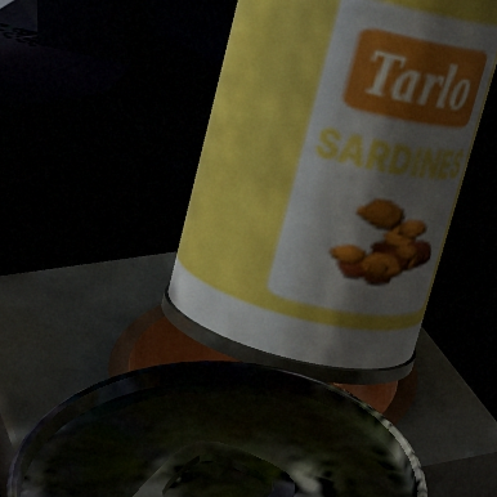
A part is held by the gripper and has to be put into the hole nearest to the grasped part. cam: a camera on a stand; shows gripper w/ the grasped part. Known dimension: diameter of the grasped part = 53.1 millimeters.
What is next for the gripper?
Swing the part's rear end 11° left and 16° toward the camera, pivoting on its bottom. Shift the part 4.5 mm left and 1.7 mm away from the camera. Then push it straight in.
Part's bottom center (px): (287, 332)
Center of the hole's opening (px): (264, 367)
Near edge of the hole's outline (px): (257, 449)
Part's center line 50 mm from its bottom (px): (349, 98)
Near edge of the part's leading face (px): (293, 376)
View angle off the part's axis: 73°
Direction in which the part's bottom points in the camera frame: [-0.25, 0.93, 0.27]
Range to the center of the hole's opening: 33.5 cm
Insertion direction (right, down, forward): [-0.07, 0.84, 0.54]
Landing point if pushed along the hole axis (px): (285, 373)
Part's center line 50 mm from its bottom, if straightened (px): (302, 112)
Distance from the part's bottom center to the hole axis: 4.8 mm
